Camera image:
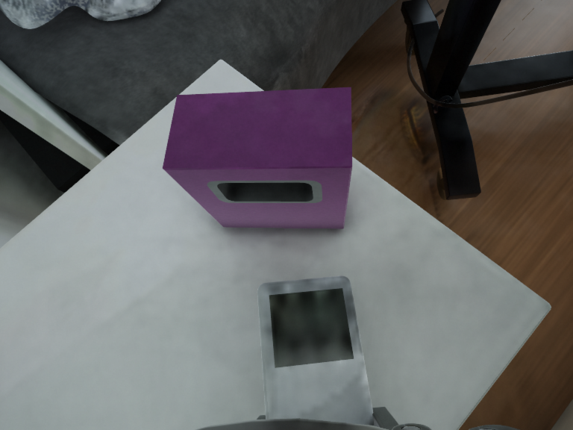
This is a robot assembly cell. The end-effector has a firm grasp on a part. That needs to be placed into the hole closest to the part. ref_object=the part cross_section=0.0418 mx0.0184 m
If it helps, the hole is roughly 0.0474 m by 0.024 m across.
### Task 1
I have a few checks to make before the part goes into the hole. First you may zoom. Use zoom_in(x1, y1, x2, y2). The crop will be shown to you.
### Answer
zoom_in(150, 110, 470, 430)
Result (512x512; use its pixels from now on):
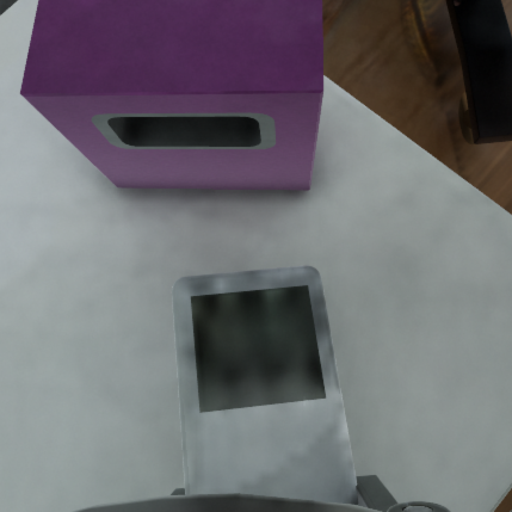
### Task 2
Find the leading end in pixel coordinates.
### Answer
(243, 274)
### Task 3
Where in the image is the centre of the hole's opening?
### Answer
(186, 132)
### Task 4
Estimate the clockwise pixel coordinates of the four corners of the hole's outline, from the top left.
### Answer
(102, 117), (258, 116), (262, 146), (125, 146)
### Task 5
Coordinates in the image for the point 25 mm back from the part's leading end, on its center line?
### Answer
(254, 366)
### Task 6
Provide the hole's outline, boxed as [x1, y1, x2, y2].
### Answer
[102, 116, 262, 146]
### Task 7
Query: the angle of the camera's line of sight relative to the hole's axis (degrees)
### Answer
67
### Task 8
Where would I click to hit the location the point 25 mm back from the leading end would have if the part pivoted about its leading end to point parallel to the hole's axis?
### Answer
(240, 367)
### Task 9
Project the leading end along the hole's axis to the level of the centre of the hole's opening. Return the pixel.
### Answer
(248, 132)
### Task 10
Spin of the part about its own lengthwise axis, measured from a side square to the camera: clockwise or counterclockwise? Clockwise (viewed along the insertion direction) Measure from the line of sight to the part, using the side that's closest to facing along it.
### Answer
Clockwise
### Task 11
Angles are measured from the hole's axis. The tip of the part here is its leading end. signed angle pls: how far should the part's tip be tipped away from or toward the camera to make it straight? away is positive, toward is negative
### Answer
-2°
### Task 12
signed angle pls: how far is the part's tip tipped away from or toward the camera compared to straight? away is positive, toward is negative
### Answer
+2°
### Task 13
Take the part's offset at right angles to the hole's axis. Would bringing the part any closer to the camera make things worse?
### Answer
Yes
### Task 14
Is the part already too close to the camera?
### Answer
Yes
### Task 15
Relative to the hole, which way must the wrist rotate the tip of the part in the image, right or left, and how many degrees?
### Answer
Right, 9 degrees
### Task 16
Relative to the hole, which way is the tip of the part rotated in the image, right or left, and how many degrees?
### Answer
Left, 9 degrees
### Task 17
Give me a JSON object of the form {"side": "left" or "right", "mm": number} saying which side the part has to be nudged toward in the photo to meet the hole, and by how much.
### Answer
{"side": "left", "mm": 20}
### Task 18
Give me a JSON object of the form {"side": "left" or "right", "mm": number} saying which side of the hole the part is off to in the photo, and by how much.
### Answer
{"side": "right", "mm": 20}
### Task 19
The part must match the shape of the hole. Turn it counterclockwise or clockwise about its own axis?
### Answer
Counterclockwise
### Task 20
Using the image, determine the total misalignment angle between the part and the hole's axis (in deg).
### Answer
9
